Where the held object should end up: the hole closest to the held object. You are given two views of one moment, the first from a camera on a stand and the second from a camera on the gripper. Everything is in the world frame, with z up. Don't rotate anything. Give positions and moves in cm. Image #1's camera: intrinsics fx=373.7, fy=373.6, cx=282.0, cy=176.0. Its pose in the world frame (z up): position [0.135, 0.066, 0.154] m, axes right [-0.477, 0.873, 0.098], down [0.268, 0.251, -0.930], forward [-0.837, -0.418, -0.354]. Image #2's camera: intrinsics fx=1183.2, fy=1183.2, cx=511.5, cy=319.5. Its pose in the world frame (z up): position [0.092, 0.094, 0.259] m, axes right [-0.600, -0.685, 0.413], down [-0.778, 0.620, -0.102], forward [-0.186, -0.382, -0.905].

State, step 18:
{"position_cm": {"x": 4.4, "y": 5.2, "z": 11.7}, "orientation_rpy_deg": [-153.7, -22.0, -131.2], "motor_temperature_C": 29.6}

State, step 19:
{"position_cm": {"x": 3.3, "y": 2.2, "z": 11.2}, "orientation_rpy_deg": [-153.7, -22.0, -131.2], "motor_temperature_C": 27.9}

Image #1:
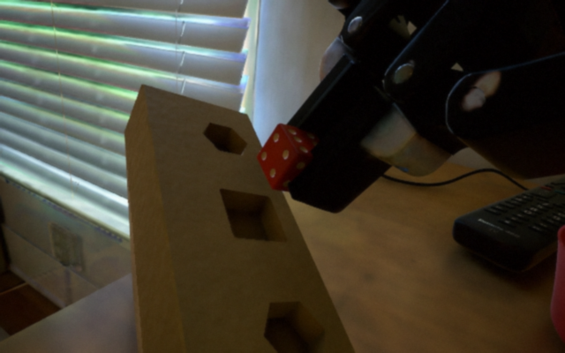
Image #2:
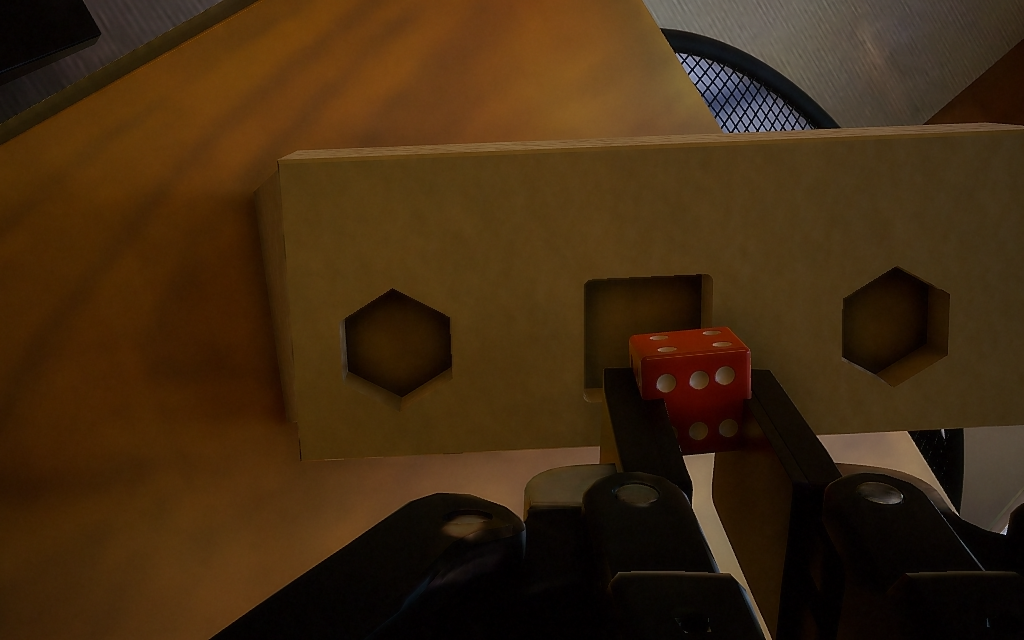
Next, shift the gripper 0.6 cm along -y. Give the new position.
{"x": 3.3, "y": 1.6, "z": 11.2}

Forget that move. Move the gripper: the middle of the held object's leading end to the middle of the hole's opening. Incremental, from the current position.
{"x": 0.3, "y": -0.7, "z": -1.5}

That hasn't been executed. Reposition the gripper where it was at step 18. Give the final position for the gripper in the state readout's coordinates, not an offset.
{"x": 4.4, "y": 5.2, "z": 11.7}
